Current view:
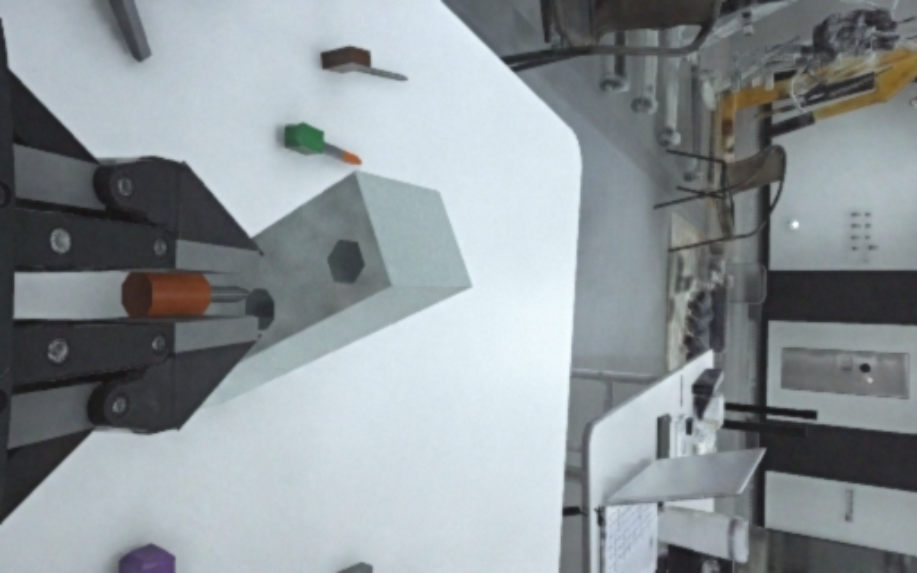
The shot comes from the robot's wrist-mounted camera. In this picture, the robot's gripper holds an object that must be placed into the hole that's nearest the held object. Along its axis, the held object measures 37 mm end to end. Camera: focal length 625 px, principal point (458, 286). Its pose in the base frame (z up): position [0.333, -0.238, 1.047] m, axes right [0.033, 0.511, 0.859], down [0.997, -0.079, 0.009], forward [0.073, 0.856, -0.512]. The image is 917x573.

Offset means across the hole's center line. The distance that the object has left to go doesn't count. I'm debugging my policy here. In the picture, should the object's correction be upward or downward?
Downward

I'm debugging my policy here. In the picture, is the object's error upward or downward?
Upward
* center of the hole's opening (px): (259, 309)

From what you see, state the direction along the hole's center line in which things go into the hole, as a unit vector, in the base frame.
[0.09, 1.00, 0.00]
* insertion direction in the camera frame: [0.51, 0.01, 0.86]

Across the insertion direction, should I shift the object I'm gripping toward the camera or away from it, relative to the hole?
I should shift it away from the camera.

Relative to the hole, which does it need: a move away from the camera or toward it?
away
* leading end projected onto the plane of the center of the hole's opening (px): (268, 294)

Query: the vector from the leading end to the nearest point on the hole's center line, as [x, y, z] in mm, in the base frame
[5.1, -0.4, -4.0]
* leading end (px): (248, 294)
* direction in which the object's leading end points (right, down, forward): [0.46, 0.01, 0.89]

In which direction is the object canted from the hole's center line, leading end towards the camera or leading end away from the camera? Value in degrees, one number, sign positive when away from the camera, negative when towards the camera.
+3
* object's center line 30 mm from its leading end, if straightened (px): (156, 294)

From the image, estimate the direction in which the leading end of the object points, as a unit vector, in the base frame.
[0.09, 0.99, -0.06]

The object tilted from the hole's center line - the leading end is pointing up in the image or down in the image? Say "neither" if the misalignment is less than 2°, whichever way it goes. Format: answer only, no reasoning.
neither

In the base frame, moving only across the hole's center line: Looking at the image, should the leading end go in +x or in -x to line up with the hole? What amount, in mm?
+x, 5.1 mm
